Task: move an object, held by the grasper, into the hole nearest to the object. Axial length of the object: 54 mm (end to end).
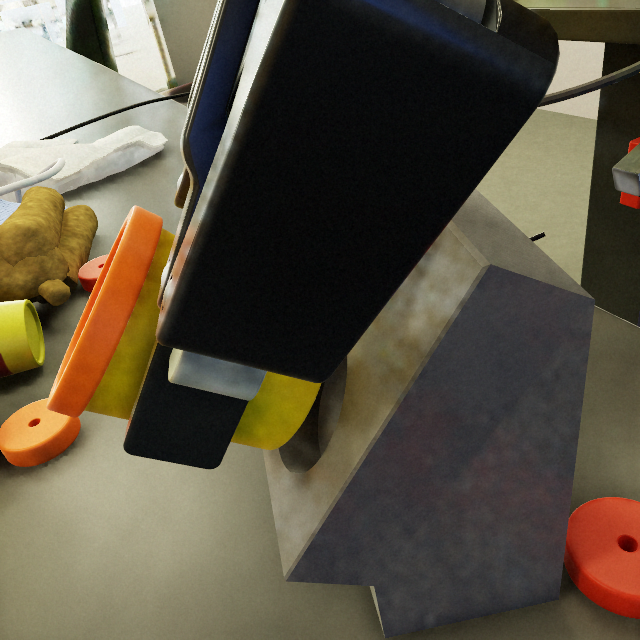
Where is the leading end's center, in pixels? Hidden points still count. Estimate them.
[291, 382]

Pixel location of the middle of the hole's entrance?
[308, 393]

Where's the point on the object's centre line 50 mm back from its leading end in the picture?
[108, 312]

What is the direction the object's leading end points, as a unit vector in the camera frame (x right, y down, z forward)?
[0.85, 0.37, 0.38]

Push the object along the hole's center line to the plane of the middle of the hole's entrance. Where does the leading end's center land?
[307, 385]

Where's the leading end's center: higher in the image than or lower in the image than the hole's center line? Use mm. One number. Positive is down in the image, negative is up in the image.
-1.9

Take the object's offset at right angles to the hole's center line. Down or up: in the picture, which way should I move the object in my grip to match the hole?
down

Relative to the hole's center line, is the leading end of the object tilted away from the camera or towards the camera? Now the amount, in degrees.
Away, 1 degree

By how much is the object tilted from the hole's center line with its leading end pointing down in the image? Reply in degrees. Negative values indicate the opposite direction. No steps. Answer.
9

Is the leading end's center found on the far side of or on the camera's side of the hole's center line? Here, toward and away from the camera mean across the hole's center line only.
Far side
